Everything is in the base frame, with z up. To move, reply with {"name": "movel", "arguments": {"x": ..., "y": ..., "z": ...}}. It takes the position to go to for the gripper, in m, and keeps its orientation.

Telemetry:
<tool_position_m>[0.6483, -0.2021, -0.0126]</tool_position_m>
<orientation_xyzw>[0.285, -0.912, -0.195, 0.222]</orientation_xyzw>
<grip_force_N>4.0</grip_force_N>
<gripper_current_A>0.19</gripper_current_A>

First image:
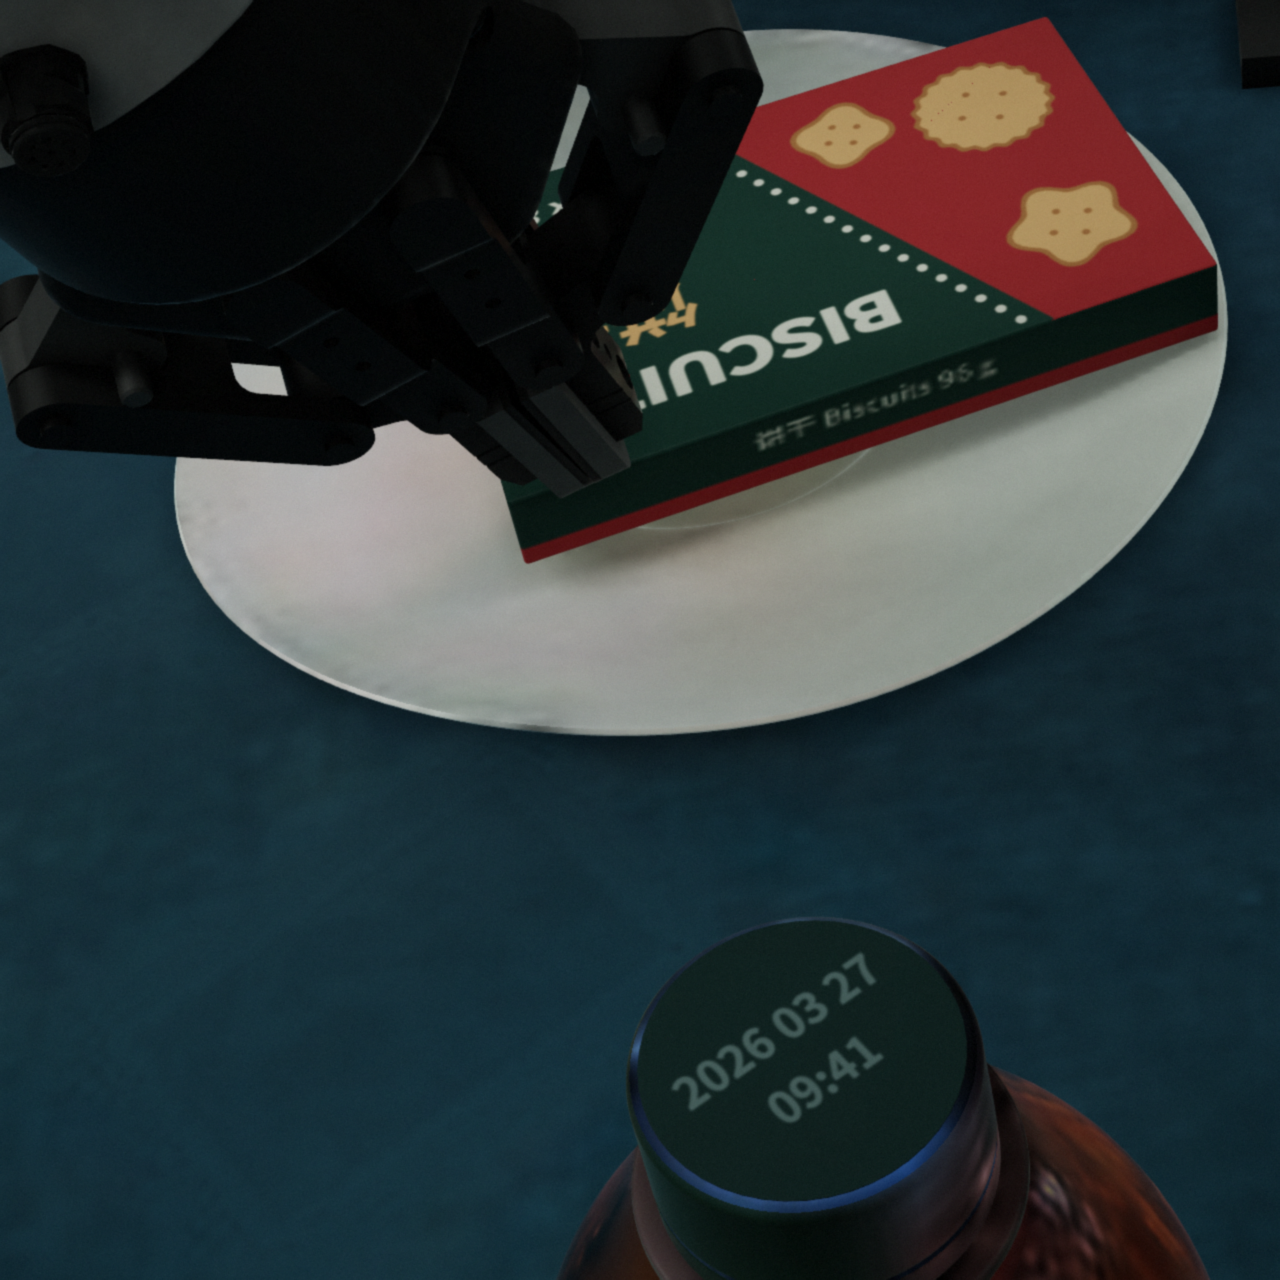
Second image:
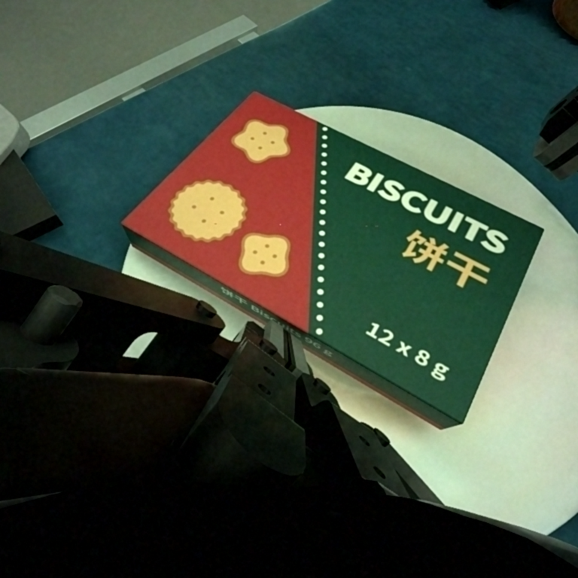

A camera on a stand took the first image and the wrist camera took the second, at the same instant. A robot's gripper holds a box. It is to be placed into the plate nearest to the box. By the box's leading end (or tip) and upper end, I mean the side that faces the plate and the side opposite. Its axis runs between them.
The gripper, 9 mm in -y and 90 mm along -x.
{"name": "movel", "arguments": {"x": 0.5583, "y": -0.2111, "z": -0.0126}}
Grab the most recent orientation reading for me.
[0.285, -0.912, -0.195, 0.222]
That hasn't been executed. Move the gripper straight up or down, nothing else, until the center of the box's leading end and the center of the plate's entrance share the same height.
{"name": "movel", "arguments": {"x": 0.6483, "y": -0.2021, "z": -0.0154}}
